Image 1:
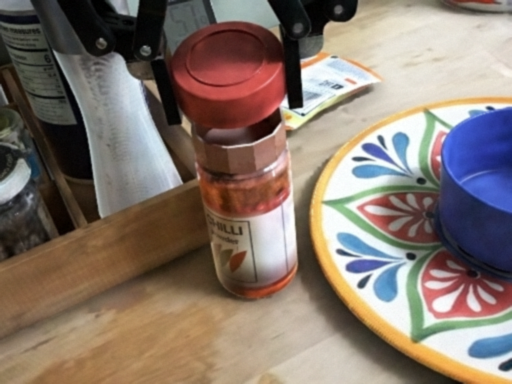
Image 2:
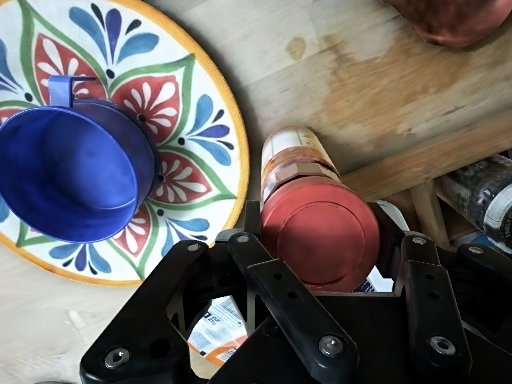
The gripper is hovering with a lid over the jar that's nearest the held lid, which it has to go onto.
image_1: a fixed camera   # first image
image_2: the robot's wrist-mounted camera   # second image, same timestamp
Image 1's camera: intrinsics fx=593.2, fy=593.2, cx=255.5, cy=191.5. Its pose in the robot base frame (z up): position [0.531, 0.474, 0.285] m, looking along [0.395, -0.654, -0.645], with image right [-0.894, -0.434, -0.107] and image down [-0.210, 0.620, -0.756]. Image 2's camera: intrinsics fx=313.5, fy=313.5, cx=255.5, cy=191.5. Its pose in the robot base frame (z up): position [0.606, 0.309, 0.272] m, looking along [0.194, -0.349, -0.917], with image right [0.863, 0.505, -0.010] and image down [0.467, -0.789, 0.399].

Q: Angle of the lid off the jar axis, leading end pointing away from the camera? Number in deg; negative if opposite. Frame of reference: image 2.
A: 13

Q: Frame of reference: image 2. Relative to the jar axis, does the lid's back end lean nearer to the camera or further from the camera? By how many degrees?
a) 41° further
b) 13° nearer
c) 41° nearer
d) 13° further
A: b

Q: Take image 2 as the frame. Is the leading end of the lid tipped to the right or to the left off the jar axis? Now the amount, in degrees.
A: 5° left
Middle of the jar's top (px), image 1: (237, 119)
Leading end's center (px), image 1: (231, 87)
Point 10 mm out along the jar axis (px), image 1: (234, 103)
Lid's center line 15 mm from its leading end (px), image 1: (227, 64)
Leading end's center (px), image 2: (312, 231)
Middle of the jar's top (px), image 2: (307, 213)
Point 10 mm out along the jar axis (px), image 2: (309, 221)
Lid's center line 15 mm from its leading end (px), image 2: (318, 241)
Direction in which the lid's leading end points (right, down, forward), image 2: [-0.01, -0.17, 0.99]
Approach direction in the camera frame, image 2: [0.01, -0.40, 0.92]
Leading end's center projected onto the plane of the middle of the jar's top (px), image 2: (307, 214)
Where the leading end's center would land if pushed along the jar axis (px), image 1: (236, 118)

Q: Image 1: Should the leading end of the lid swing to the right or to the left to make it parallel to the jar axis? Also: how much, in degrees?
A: 2° left

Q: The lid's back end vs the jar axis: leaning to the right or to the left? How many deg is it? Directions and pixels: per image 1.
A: 2° left
